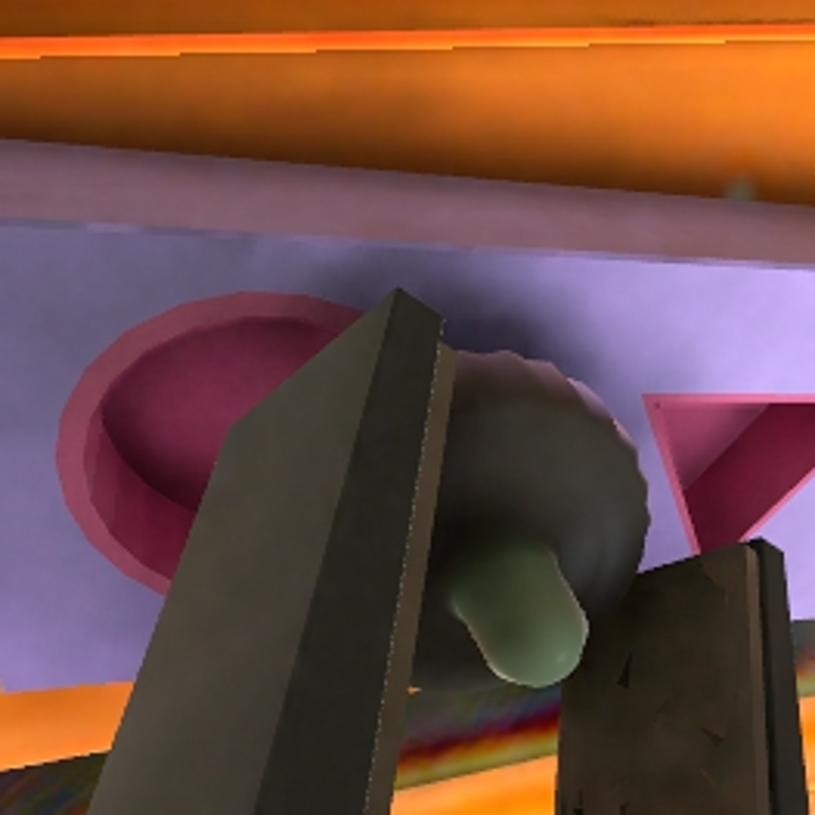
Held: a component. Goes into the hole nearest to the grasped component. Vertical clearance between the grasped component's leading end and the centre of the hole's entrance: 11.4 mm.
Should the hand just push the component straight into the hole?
Not yet. Tilt the component's back end 5° left and 7° farther from the camera, pivoting on its leading end. Shift the component 18.4 mm left. Then push it straight in.
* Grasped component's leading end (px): [464, 510]
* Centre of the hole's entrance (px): [278, 477]
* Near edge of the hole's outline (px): [228, 318]
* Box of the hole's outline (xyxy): [82, 315, 450, 602]
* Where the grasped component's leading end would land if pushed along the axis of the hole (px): [443, 447]
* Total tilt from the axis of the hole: 9°
